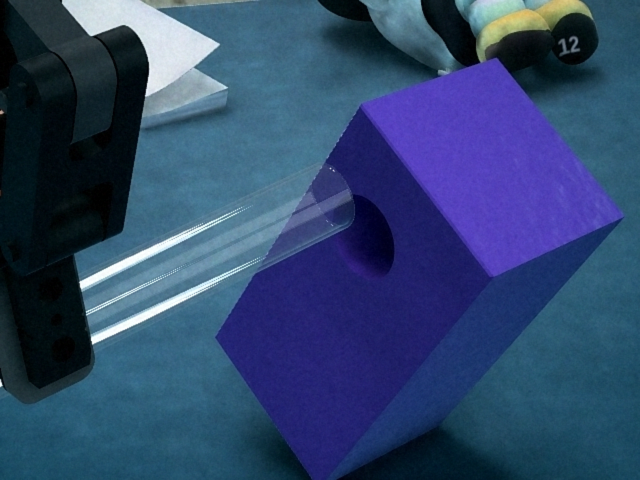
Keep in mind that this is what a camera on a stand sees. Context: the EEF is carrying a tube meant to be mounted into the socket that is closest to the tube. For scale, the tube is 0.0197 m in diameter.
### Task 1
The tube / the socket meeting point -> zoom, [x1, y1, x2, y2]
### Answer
[80, 30, 400, 350]
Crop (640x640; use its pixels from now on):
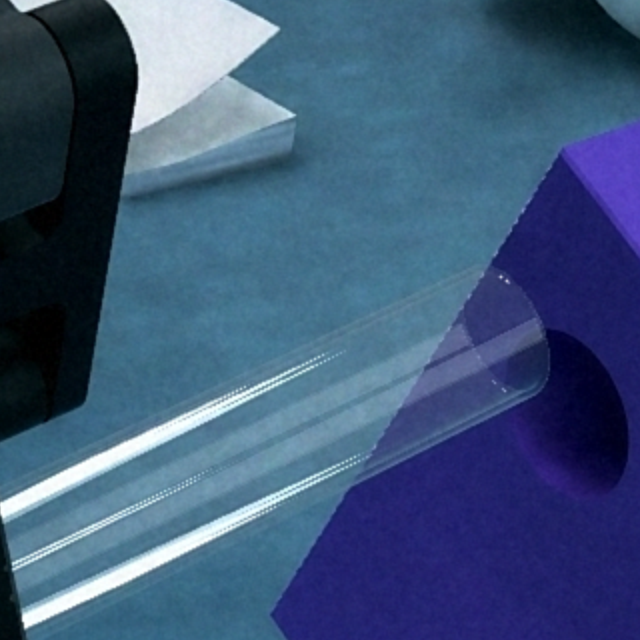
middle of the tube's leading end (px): (504, 330)
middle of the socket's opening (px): (565, 414)
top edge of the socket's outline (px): (532, 331)
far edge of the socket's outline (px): (514, 434)
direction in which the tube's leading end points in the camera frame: [0.77, -0.38, 0.51]
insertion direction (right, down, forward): [0.74, -0.30, 0.61]
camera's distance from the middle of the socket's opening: 45.4 cm
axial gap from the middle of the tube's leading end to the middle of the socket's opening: 7 mm
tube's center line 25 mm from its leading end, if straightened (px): (366, 382)
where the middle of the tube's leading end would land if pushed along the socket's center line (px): (542, 315)
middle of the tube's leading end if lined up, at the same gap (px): (528, 430)
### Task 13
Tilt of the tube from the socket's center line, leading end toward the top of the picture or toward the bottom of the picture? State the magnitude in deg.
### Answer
4.0 degrees up
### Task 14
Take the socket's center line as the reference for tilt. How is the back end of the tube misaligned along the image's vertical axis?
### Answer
Tilted down
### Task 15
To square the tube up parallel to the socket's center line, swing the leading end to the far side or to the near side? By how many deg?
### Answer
6.8 degrees to the far side
